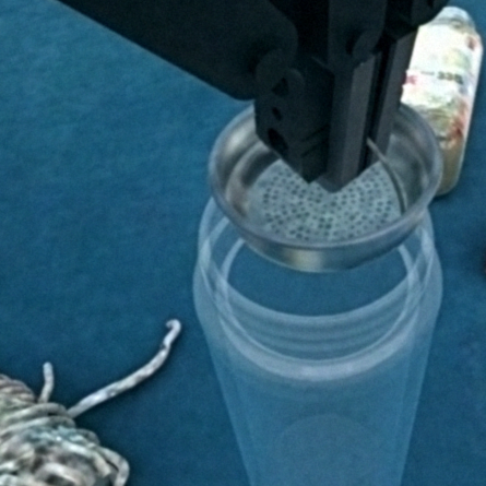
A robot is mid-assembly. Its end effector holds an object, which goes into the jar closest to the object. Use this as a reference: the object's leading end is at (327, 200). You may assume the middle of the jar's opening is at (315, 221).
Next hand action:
Swing the object's upper end 2 degrees right, pivoting on its leading end. Shift the object 3 mm left. Then slide it straight in.
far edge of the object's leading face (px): (324, 139)
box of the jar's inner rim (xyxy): [209, 150, 422, 313]
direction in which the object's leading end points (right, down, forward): [0.07, 0.71, 0.70]
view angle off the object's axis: 42 degrees
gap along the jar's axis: 8 mm
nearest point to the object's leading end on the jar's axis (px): (314, 198)
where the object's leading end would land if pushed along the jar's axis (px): (327, 222)
